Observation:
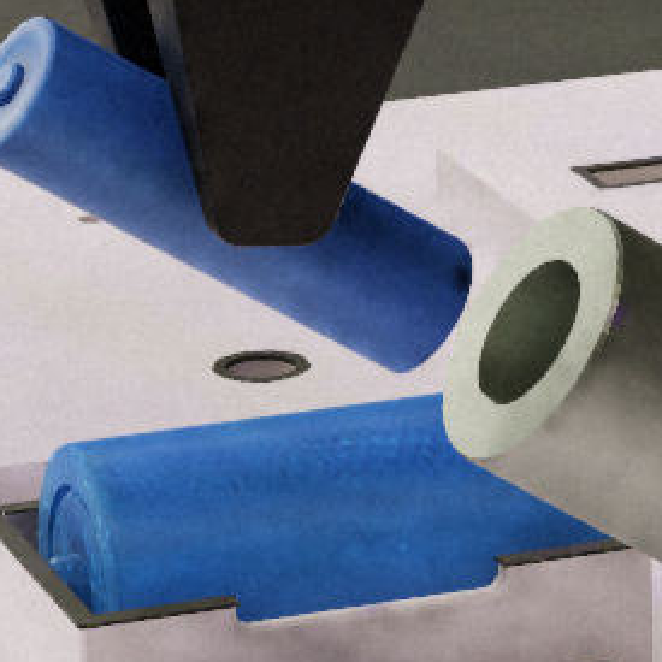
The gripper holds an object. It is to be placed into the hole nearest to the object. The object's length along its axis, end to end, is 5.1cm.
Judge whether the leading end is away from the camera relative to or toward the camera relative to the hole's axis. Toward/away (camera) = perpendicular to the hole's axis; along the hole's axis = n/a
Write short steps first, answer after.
Leading end at [430, 308], hole at [528, 331]
Gap along the axis ≈ 11.6 mm
Pushed straight in, it lands at [524, 359]
Its miss has a component of 9.7 px toward the camera
Scale that way ≈ 4.75 px/mm
Offset = 9.7 / 4.75 = 2.0 mm
Answer: toward
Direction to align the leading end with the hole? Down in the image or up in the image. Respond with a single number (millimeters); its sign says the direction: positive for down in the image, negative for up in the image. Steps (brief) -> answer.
Leading end at [430, 308], hole at [528, 331]
Gap along the axis ≈ 11.6 mm
Pushed straight in, it lands at [524, 359]
Its miss has a component of 26.6 px down in the image
Scale that way ≈ 10.26 px/mm
Offset = 26.6 / 10.26 = 2.6 mm
Answer: -2.6
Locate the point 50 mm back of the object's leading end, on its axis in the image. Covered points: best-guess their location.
[8, 86]
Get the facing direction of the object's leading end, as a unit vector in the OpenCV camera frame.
[0.78, 0.43, 0.45]
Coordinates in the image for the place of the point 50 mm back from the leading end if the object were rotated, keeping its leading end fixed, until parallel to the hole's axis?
[8, 77]
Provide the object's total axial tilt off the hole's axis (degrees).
2°
